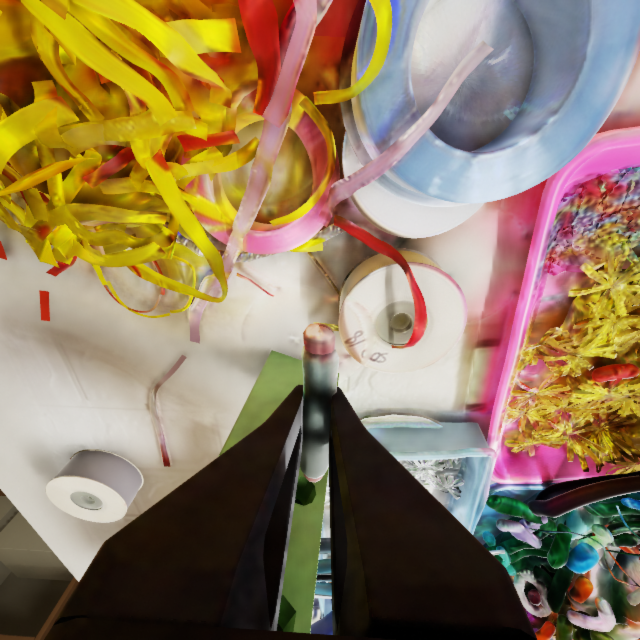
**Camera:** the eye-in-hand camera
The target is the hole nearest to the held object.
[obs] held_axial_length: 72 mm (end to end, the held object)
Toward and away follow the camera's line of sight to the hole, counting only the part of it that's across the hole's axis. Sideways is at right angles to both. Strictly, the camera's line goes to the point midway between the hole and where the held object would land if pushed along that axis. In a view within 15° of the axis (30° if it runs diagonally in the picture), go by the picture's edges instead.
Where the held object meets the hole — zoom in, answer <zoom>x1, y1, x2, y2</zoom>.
<zoom>250, 400, 380, 530</zoom>
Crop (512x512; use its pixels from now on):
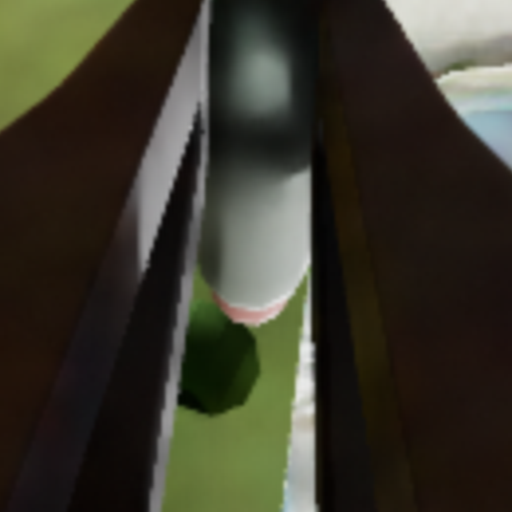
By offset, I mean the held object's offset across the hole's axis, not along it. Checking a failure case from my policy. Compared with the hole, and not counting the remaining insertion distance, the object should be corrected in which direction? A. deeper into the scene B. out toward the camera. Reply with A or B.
B
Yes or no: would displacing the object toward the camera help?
Yes
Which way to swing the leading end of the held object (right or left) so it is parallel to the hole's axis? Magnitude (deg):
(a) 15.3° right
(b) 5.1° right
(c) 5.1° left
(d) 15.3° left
d
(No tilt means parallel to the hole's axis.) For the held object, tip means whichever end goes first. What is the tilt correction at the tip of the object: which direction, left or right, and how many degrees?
Left, 15.3°
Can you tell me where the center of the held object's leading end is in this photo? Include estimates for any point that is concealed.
(250,301)
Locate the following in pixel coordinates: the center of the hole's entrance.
(206,355)
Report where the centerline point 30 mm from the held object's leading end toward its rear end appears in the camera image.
(259,95)
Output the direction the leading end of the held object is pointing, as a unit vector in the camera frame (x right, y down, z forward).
[-0.04, 0.89, 0.45]
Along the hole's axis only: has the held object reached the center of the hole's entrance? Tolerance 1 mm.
no
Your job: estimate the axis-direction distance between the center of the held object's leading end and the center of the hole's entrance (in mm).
11 mm
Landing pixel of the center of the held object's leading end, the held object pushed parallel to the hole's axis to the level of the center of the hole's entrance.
(221,357)
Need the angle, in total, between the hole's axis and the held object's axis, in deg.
15.8°
